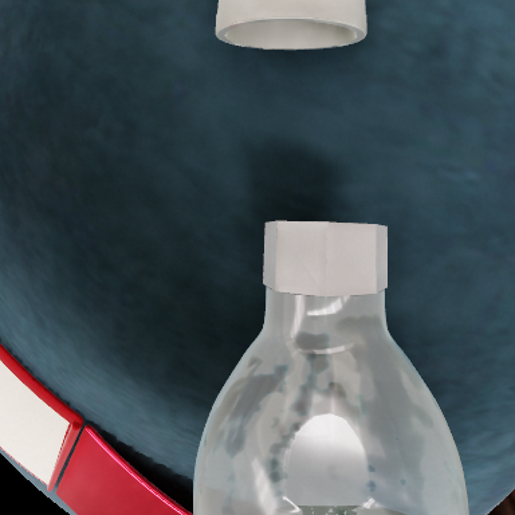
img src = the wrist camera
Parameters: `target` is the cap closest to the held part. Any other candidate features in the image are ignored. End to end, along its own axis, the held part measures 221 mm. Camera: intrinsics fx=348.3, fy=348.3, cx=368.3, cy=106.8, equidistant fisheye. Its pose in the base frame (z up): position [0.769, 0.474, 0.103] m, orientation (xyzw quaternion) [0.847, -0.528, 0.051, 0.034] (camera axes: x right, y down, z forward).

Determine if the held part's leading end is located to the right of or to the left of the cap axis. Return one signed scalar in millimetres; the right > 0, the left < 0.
7
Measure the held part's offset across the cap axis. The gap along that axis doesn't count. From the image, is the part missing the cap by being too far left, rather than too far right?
No
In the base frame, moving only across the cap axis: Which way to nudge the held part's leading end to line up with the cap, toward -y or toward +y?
+y
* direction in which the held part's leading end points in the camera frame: [0.00, -0.93, 0.38]
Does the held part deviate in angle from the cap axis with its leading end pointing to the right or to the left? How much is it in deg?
5° right
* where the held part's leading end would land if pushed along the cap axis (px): (322, 36)
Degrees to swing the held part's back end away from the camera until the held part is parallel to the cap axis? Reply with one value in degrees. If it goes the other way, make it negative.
22
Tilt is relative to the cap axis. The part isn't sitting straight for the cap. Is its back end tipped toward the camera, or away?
Toward
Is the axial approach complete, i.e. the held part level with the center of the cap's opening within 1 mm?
no
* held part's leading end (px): (326, 225)
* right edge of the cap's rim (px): (356, 37)
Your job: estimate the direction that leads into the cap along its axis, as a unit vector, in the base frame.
[0.89, 0.45, -0.01]
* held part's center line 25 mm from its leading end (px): (325, 336)
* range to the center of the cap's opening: 7.5 cm
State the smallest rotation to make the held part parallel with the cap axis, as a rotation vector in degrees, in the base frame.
[10, -19, 4]
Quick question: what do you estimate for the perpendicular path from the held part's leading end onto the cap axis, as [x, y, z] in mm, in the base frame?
[-3.1, 6.0, 0.1]
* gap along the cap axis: 41 mm
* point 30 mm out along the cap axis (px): (292, 179)
